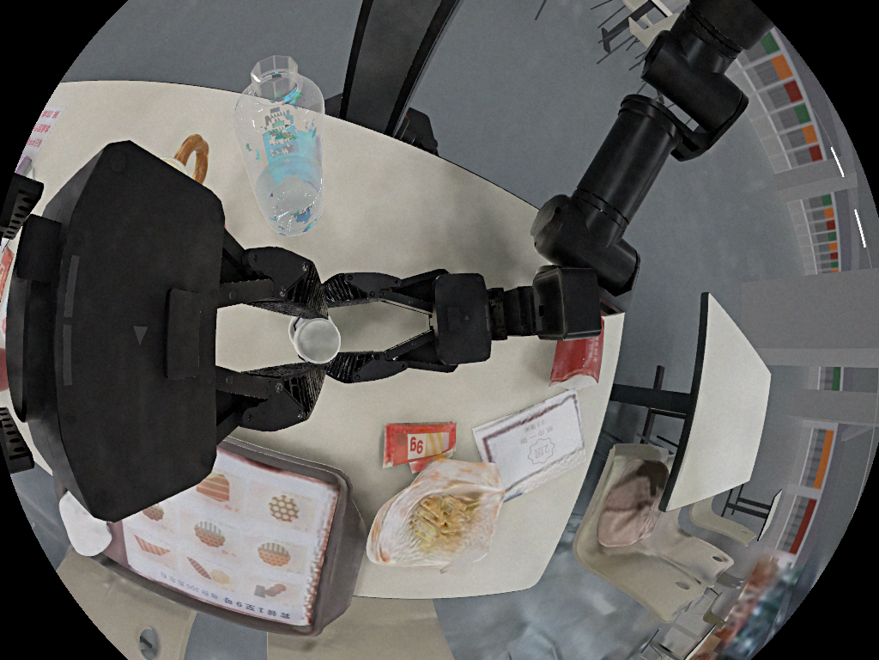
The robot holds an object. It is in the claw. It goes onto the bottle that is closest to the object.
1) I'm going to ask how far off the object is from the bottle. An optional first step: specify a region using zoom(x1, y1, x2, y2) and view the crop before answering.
zoom(270, 300, 370, 400)
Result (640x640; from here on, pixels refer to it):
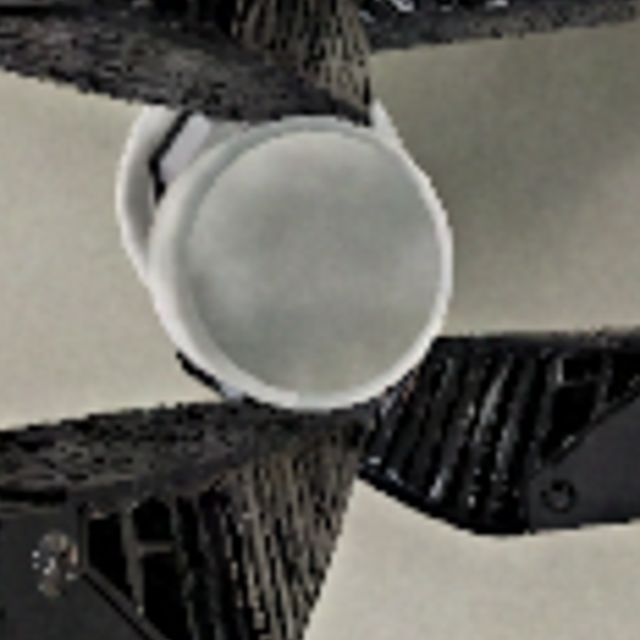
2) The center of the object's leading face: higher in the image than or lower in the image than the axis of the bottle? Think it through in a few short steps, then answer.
Leading end at [273, 261], bottle at [242, 179]
Gap along the axis ≈ 14.8 mm
Pushed straight on, it lands at [280, 262]
Its miss has a component of 82.8 px down in the image
Scale that way ≈ 9.05 px/mm
Offset = 82.8 / 9.05 = 9.1 mm
=> lower
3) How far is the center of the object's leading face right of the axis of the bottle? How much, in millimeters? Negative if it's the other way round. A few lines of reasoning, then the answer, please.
Leading end at [273, 261], bottle at [242, 179]
Gap along the axis ≈ 14.8 mm
Pushed straight on, it lands at [280, 262]
Its miss has a component of 39.0 px right
Scale that way ≈ 8.79 px/mm
Offset = 39.0 / 8.79 = 4.4 mm
=> 4.4
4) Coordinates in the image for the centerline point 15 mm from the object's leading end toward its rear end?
[296, 262]
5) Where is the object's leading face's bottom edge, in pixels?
[273, 392]
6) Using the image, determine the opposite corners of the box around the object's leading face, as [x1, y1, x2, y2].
[147, 130, 397, 391]
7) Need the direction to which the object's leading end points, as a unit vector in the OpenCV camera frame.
[-0.53, 0.03, 0.85]
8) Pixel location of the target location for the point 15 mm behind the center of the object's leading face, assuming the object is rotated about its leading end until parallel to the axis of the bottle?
[266, 260]
